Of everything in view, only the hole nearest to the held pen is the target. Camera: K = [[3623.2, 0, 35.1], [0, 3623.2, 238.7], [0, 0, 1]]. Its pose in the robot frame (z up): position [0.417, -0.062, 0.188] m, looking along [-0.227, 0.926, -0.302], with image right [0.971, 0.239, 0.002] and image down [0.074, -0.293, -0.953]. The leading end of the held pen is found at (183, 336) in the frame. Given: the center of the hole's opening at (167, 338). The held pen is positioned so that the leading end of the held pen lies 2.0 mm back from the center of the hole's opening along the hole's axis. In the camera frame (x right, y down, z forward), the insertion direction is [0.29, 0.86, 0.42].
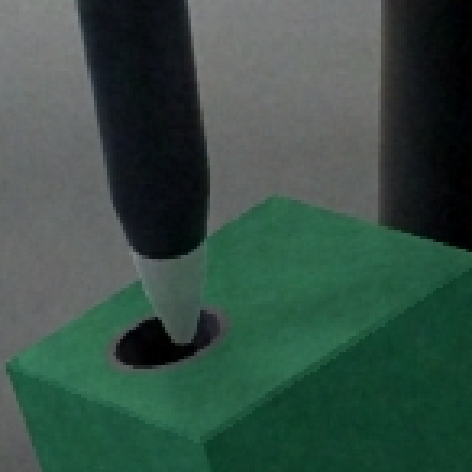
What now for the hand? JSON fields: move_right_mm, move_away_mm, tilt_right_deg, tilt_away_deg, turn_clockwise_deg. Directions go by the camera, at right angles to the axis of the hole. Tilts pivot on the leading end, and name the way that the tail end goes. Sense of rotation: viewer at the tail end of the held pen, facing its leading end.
{"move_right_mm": -1.6, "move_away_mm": 4.6, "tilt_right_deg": -7, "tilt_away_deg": 14, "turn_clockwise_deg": 0}

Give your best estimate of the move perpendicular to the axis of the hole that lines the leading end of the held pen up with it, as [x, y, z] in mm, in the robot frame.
[-3.0, 3.8, 0.0]

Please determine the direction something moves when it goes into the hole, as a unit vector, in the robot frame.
[0.25, 0.20, -0.95]

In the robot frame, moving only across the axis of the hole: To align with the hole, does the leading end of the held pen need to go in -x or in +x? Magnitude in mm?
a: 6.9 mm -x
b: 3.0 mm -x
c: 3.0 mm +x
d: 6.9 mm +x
b

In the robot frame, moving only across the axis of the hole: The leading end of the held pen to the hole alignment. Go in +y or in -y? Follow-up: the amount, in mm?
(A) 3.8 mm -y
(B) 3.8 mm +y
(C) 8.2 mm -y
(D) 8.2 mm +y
B

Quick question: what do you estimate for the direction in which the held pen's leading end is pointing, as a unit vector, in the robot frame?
[0.05, 0.39, -0.92]
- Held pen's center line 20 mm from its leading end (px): (160, 187)
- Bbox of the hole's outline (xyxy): [114, 310, 221, 367]
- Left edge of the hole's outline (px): (114, 355)
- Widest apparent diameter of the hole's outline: 111 px
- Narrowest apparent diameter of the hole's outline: 50 px
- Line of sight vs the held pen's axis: 49 degrees
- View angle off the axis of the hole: 63 degrees
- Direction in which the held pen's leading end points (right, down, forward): [0.14, 0.76, 0.63]
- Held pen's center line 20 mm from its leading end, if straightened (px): (129, 169)
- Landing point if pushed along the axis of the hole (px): (188, 352)
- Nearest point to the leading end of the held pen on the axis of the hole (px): (162, 322)
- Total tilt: 16 degrees
